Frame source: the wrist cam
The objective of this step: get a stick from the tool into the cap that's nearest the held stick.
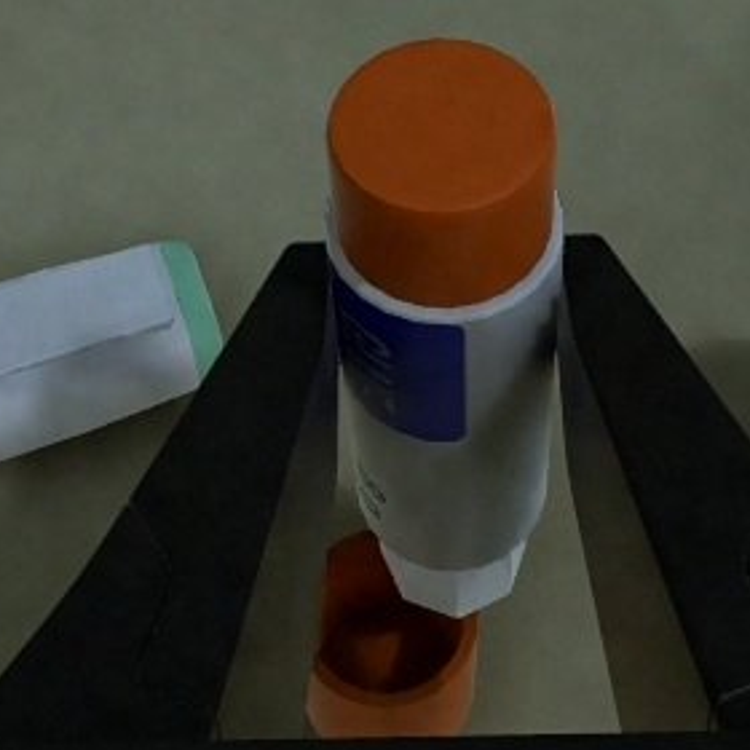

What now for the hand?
Tilt the stick's back end 3 degrees to the far side, pivoting on its leading end. Shift the stick 7.7 mm left and 5.5 mm to the near side. Then guide it straight in.
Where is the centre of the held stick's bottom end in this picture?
[453, 545]
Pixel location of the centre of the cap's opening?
[386, 613]
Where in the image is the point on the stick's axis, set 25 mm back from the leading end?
[450, 441]
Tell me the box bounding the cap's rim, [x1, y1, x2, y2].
[306, 539, 465, 693]
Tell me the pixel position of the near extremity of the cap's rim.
[384, 694]
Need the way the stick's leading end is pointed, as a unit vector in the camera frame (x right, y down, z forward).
[0.04, 0.69, 0.72]
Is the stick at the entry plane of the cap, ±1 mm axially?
No
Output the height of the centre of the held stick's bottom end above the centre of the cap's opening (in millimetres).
5.8
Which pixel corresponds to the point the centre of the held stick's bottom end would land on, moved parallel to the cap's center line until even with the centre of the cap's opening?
[452, 568]
